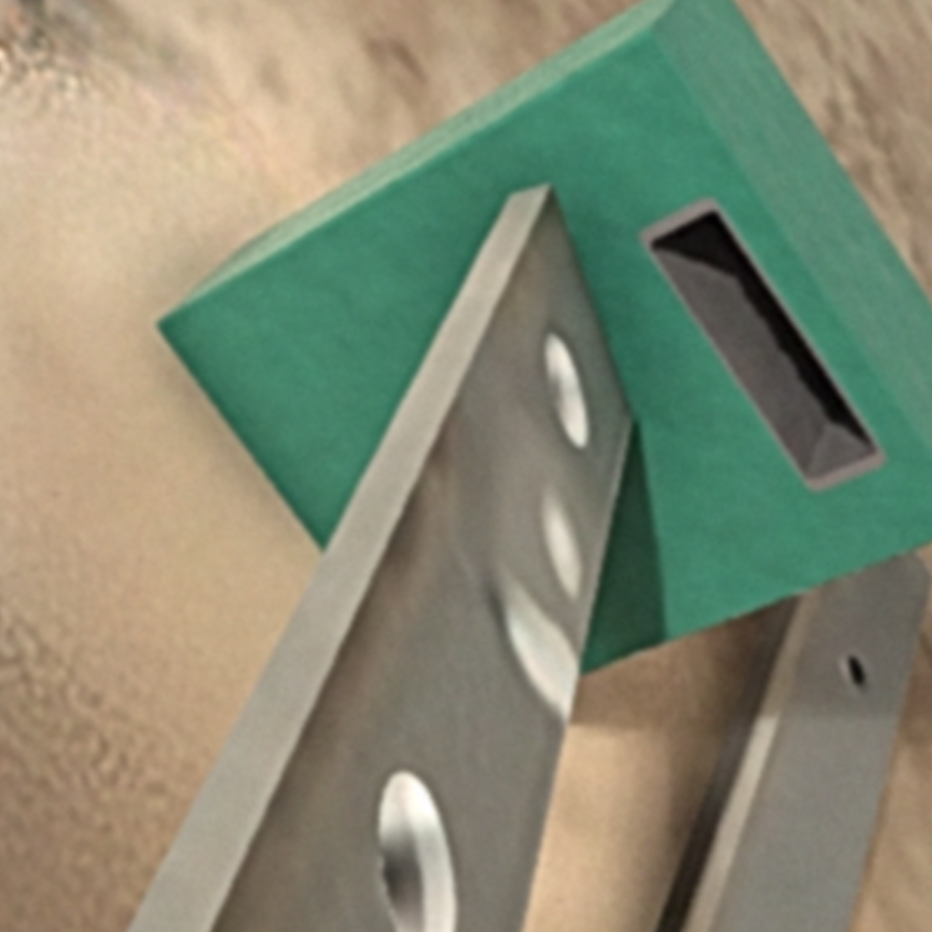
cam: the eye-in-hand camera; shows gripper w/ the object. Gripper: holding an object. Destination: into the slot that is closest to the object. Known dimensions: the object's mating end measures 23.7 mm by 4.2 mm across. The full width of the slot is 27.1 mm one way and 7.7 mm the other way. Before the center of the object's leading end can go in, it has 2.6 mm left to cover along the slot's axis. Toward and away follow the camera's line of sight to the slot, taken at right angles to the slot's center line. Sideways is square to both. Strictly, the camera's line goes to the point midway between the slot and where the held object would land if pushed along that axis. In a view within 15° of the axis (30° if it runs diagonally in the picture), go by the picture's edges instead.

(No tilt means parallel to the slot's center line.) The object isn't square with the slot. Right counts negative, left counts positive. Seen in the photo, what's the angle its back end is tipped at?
-7°

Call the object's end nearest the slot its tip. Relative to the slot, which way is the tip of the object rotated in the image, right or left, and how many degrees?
Left, 7 degrees

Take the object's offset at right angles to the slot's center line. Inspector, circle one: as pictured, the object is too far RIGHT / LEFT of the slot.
Left

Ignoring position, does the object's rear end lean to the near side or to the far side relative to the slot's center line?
Near side

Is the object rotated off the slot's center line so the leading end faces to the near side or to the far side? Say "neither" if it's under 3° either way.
Far side

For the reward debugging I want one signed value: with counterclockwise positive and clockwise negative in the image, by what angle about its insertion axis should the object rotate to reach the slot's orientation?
15°

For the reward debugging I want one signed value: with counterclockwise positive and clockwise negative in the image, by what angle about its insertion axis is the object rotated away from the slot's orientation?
-15°
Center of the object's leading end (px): (572, 306)
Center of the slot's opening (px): (763, 348)
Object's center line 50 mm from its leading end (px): (482, 572)
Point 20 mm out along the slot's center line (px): (707, 464)
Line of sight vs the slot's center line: 31°
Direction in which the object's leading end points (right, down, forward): [0.15, -0.29, 0.94]
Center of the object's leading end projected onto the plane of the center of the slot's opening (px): (581, 293)
